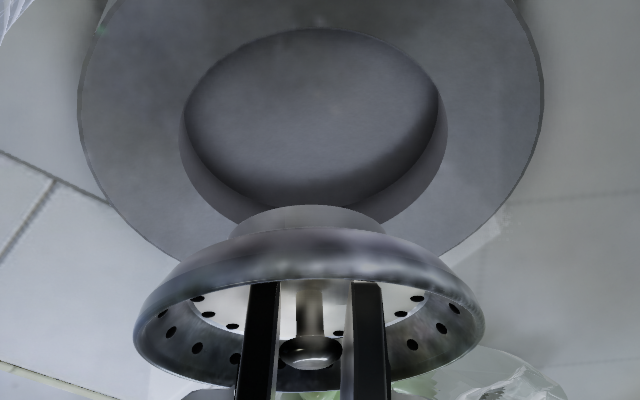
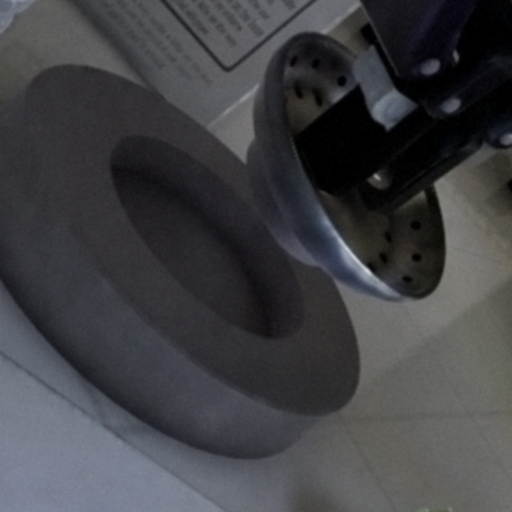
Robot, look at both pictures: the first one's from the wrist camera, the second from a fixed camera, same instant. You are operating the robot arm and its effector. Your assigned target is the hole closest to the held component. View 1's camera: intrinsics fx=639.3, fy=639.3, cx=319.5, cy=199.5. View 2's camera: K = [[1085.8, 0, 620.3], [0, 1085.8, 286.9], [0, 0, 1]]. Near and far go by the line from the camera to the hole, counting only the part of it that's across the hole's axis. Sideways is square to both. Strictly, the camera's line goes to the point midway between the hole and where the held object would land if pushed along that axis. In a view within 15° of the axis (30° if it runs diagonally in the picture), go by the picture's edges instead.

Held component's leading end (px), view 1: (307, 244)
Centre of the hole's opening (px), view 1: (314, 149)
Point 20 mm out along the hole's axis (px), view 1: (317, 199)
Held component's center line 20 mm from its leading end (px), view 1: (309, 320)
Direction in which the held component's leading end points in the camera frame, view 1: [-0.04, -0.85, 0.52]
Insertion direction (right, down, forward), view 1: [-0.05, -0.68, 0.73]
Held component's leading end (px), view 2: (292, 200)
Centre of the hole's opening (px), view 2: (214, 236)
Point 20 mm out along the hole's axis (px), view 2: (265, 195)
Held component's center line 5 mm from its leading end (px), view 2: (306, 193)
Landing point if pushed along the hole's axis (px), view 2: (219, 257)
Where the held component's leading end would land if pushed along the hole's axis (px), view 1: (303, 172)
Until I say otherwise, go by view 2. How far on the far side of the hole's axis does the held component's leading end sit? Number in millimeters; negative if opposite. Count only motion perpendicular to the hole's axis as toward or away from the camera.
-7.0
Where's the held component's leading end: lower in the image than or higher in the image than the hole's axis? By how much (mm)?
5.4 mm lower
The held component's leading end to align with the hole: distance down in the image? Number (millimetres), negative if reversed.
-5.4
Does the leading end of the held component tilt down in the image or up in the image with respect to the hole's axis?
Up
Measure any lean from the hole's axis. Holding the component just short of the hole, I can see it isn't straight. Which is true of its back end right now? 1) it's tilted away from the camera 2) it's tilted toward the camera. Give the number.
2
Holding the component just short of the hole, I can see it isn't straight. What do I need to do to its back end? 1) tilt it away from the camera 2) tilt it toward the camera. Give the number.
1
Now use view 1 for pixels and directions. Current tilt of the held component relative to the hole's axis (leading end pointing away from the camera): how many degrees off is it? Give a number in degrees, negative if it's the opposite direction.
-16
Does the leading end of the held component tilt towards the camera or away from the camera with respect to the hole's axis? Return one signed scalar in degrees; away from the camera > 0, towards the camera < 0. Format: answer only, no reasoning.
-16
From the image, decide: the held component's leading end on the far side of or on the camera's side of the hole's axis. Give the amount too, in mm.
8.3 mm to the far side
